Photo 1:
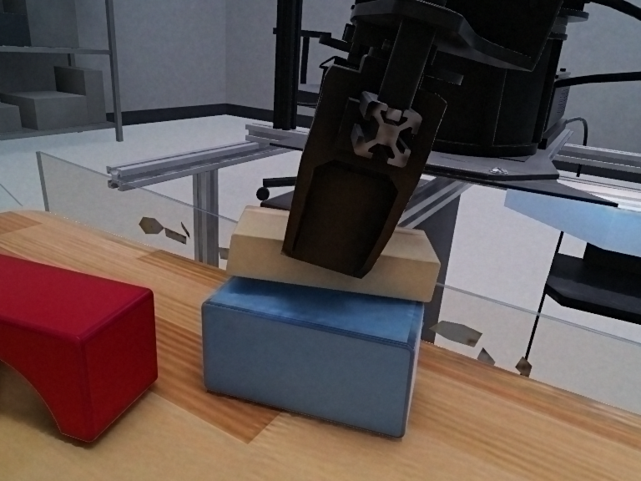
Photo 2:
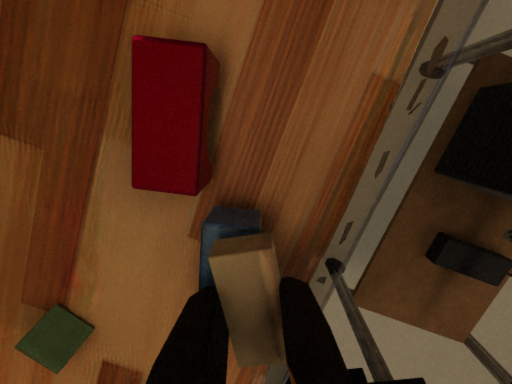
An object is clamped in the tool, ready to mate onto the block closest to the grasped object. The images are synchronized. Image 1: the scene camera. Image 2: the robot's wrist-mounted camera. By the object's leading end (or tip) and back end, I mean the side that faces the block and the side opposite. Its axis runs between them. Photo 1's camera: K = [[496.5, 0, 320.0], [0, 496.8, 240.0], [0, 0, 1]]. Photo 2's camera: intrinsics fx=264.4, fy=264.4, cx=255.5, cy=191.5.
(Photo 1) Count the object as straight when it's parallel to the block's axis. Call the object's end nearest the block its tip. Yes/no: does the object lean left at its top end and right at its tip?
no
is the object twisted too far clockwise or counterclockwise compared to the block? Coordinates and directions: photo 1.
counterclockwise
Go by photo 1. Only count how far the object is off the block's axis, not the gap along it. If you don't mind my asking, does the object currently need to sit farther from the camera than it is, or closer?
closer
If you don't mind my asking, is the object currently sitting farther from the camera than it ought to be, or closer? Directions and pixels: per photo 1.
farther
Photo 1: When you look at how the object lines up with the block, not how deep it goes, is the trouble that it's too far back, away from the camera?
Yes
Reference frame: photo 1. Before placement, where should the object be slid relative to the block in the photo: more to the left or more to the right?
It should be slid more to the left.
